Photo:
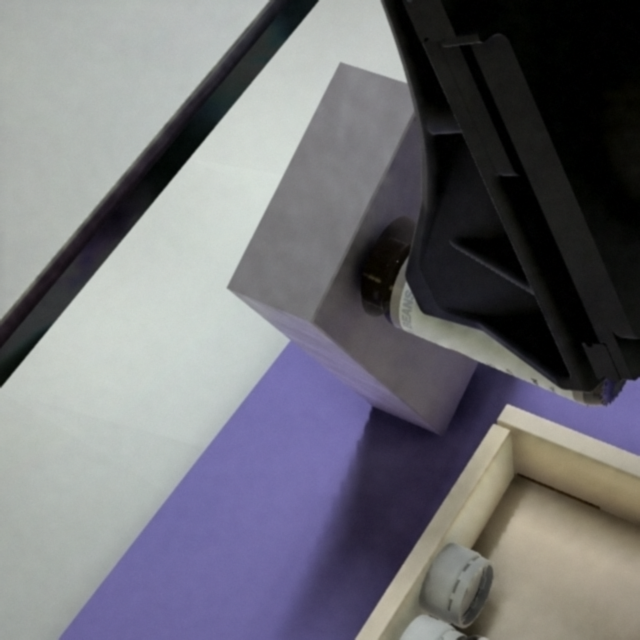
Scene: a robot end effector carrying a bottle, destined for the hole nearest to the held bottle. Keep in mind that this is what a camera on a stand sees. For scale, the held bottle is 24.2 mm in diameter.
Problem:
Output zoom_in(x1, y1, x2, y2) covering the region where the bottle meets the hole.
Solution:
zoom_in(270, 170, 450, 350)
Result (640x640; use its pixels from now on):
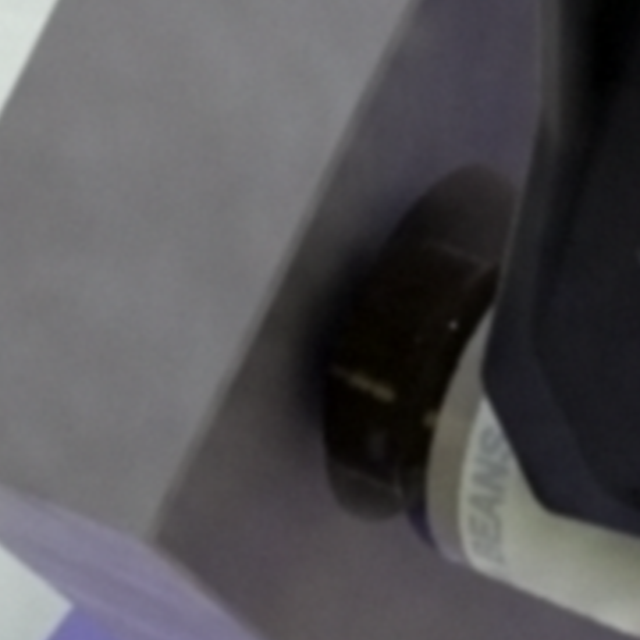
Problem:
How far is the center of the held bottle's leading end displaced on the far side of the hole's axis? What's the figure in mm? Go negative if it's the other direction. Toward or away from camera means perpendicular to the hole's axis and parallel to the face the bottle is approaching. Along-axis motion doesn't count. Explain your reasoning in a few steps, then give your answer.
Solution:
Leading end at (390, 357), hole at (427, 344)
Gap along the axis ≈ 2.9 mm
Pushed straight in, it lands at (357, 344)
Its miss has a component of 66.0 px towards the camera
Scale that way ≈ 5.79 px/mm
Offset = 66.0 / 5.79 = 11.4 mm
=> -11.4
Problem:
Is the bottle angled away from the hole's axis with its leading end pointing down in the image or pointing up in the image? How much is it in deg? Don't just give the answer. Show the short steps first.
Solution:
Leading end at (390, 357)
10 mm back along its center line: (505, 402)
If it were straight, that would be at (505, 401)
The difference has a component of 1.7 px down in the image
At about 13.69 px/mm, that's 1.7 / 13.69 = 0.1 mm
Its rear end leans asin(0.1 / 10) = 1° that way, so its leading end points up in the image
=> Up, 1°
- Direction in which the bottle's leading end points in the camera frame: [-0.82, -0.35, 0.45]
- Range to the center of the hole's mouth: 44.3 cm
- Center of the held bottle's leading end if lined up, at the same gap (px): (460, 356)
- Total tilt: 1°
